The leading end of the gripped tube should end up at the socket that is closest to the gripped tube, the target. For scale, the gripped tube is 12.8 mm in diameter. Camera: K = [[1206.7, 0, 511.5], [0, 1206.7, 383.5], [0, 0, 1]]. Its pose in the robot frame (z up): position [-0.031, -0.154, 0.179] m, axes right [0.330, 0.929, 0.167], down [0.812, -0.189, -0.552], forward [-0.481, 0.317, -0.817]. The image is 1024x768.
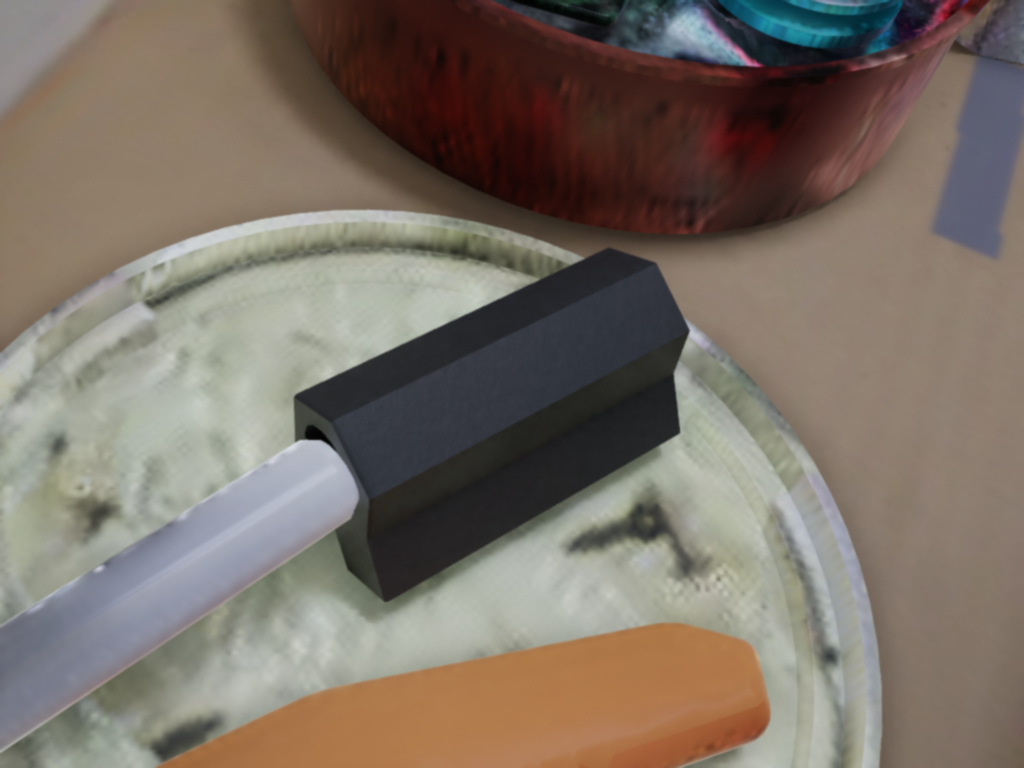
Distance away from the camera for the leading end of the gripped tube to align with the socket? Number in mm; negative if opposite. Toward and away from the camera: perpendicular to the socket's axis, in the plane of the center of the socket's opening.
7.2

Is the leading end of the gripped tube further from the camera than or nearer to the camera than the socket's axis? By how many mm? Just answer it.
nearer, 7.2 mm

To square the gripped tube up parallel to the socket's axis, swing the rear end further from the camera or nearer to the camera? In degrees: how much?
further, 1.0 deg

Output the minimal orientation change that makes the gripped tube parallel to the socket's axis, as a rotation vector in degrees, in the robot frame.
[-1, 0, -5]

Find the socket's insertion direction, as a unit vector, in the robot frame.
[-0.28, 0.96, 0.00]

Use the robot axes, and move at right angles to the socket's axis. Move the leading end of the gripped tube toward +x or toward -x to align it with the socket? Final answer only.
-x

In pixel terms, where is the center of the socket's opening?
(330, 469)

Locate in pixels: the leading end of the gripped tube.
(336, 472)

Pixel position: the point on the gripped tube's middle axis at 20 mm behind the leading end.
(213, 551)

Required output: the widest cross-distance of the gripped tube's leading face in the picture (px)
87 px

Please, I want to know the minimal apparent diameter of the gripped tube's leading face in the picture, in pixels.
26 px

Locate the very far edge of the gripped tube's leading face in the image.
(324, 478)

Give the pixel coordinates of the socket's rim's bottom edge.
(352, 514)

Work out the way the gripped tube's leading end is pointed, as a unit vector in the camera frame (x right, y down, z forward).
[0.75, -0.49, 0.45]

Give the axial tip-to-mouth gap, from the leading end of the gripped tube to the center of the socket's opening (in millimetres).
1.5 mm

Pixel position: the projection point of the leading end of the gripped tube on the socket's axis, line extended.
(321, 474)

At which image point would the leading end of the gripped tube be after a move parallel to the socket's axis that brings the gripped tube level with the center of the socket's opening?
(345, 467)

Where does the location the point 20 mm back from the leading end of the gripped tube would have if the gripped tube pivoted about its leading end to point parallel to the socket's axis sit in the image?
(206, 538)
